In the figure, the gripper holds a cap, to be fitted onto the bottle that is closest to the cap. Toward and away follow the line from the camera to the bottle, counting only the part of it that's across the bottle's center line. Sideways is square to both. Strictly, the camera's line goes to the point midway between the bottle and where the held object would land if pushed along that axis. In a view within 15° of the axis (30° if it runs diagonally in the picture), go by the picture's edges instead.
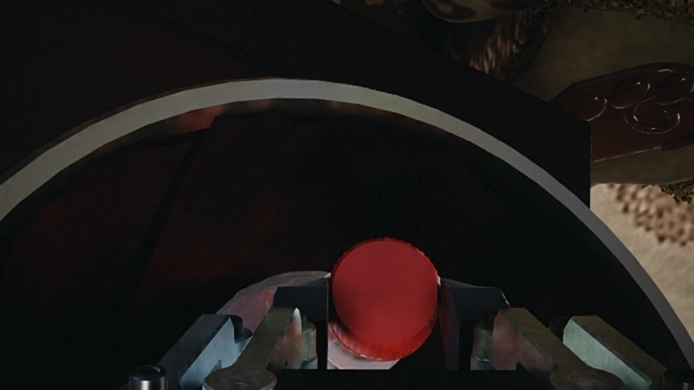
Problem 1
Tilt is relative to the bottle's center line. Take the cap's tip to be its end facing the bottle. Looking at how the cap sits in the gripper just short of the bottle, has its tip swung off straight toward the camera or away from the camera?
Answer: Its tip has swung 23° away from the camera.
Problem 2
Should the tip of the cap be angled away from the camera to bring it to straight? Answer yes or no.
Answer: no
